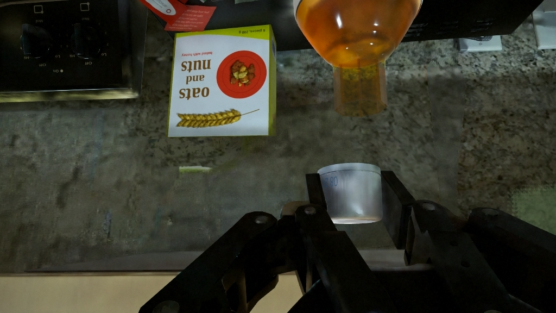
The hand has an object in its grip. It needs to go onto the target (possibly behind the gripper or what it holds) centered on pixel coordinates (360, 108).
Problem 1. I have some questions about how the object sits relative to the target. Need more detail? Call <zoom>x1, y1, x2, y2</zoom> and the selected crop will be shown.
<zoom>250, 70, 420, 240</zoom>
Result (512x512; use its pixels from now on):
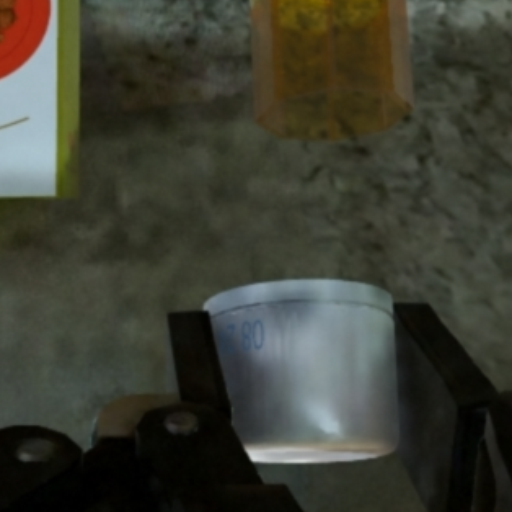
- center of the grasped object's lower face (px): (296, 305)
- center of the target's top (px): (332, 116)
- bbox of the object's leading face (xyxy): [203, 279, 391, 326]
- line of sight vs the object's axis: 75.3°
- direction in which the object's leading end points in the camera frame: [0.01, -0.95, 0.30]
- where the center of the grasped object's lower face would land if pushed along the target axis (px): (285, 133)

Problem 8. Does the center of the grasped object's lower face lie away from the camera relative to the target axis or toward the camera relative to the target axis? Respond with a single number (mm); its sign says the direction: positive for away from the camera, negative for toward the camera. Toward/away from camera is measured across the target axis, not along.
5.7

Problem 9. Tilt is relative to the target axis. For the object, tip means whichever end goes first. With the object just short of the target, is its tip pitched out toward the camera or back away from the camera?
Back away from the camera

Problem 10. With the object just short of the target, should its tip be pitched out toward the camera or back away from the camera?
Out toward the camera

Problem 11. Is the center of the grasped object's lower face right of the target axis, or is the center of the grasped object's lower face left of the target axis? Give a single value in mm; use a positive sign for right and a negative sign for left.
-8.0
